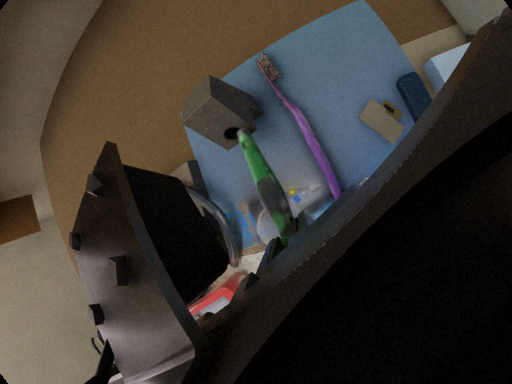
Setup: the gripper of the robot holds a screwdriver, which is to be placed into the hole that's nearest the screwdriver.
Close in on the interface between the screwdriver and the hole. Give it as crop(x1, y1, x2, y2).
crop(190, 90, 290, 190)
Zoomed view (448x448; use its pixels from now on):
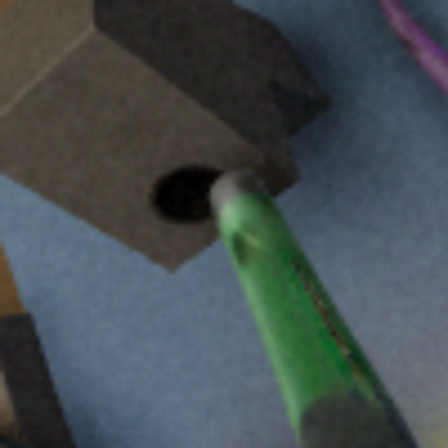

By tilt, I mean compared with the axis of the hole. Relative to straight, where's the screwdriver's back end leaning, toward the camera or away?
It's leaning toward the camera.

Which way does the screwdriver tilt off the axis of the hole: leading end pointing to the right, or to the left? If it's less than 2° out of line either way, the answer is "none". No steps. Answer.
left

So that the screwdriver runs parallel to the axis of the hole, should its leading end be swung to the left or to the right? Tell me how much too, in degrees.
8.6° right

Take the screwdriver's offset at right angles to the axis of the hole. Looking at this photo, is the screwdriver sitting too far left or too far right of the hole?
It's sitting too far right.

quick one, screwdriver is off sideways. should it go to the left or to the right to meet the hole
to the left

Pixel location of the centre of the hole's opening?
[191, 195]

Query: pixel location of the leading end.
[233, 187]

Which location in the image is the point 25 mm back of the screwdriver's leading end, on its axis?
[282, 287]

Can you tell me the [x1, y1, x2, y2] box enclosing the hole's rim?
[155, 168, 227, 221]

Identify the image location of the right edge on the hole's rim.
[226, 187]

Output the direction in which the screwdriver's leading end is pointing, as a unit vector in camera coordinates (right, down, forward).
[-0.34, -0.78, 0.52]

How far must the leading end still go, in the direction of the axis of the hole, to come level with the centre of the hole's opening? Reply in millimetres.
3 mm

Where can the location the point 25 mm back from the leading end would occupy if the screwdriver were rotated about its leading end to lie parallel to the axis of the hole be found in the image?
[259, 298]

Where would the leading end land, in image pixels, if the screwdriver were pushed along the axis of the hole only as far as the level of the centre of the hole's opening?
[231, 177]

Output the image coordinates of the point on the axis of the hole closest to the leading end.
[193, 205]
